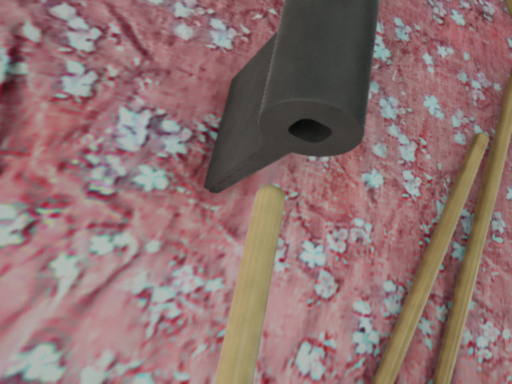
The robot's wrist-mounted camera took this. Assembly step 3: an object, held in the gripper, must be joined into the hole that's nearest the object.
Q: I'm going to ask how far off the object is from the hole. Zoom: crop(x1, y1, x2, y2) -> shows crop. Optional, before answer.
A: crop(140, 50, 420, 330)
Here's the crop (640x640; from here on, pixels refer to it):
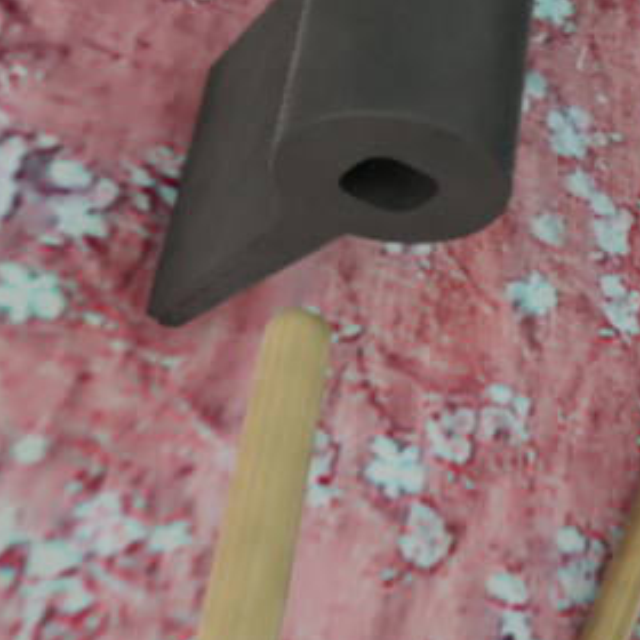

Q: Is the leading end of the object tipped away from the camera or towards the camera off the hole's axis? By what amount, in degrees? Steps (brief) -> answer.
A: If it were straight, the object would be seen about 66° from end-on
It's seen about 58° from end-on
Its tail end leans 66 - 58 = 8° towards the camera, so its leading end points away from the camera
Answer: 8 degrees away

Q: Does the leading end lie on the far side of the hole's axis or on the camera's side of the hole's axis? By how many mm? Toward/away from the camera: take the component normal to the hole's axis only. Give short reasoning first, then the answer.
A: Leading end at [302, 316], hole at [388, 185]
Gap along the axis ≈ 16.5 mm
Pushed straight in, it lands at [327, 186]
Its miss has a component of 11.5 px away from the camera
Scale that way ≈ 4.56 px/mm
Offset = 11.5 / 4.56 = 2.5 mm
Answer: 2.5 mm to the far side
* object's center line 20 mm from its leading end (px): [269, 483]
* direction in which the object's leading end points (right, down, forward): [0.18, -0.84, 0.52]
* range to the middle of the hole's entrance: 12.7 cm
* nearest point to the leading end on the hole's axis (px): [366, 317]
